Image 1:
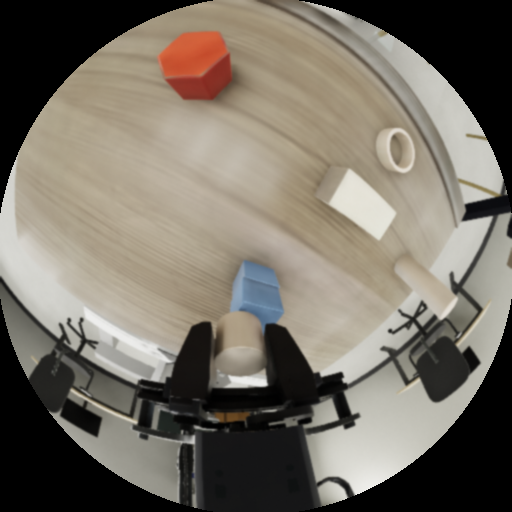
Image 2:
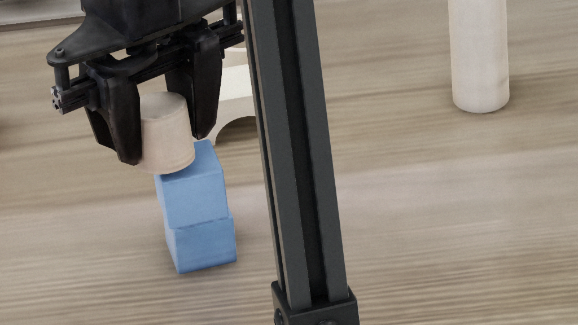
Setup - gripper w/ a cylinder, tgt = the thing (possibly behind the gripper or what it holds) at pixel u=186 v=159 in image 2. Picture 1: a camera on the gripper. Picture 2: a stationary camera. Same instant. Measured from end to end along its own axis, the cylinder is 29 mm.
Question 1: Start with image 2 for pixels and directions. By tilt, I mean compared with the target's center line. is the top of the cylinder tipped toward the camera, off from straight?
no

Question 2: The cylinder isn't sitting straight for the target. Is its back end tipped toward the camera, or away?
Away

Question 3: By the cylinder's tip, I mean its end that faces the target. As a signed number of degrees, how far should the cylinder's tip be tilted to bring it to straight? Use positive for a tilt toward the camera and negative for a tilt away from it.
-7.6°

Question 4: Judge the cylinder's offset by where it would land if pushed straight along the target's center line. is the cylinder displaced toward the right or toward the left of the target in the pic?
toward the left

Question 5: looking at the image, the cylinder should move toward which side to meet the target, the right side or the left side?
the right side

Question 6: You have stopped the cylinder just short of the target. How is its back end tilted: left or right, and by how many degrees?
Left, 2.5°

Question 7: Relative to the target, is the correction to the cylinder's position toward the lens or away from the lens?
Away from the lens
